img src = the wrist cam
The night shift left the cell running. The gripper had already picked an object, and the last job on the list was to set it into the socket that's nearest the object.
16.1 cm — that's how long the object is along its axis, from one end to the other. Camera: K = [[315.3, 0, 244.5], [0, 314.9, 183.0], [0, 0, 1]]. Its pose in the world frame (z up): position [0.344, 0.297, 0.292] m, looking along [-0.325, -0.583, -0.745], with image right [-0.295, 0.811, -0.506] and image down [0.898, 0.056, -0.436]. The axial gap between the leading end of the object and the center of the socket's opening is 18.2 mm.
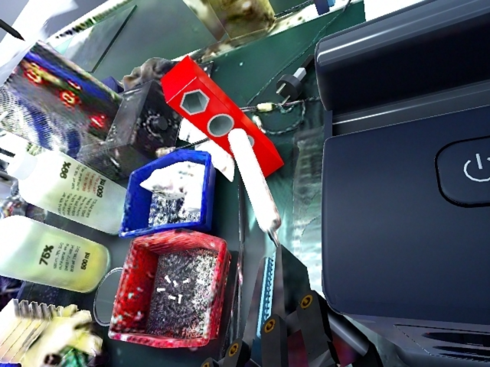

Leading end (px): (236, 134)
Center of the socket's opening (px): (220, 125)
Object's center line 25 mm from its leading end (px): (243, 151)
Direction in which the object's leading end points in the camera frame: [-0.27, -0.72, 0.64]
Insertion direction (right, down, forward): [-0.30, -0.72, 0.62]
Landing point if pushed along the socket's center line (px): (230, 122)
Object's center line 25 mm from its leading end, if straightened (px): (244, 152)
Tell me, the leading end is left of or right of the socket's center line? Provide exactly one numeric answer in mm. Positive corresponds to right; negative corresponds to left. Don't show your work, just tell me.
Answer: 10
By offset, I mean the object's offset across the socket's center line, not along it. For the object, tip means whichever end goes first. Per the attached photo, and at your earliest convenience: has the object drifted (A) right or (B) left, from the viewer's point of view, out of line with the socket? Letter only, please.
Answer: A
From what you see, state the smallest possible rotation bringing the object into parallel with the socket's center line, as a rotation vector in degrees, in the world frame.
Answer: [-1, 1, 1]
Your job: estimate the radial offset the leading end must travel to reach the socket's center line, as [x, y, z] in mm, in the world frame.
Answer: [6.2, -7.3, 3.8]
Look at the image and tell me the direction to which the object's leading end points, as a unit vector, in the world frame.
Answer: [-0.78, -0.63, -0.03]
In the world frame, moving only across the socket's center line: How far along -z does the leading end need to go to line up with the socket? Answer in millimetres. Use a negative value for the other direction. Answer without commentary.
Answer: -4
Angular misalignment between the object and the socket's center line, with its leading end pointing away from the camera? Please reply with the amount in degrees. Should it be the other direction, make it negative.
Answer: 1.1
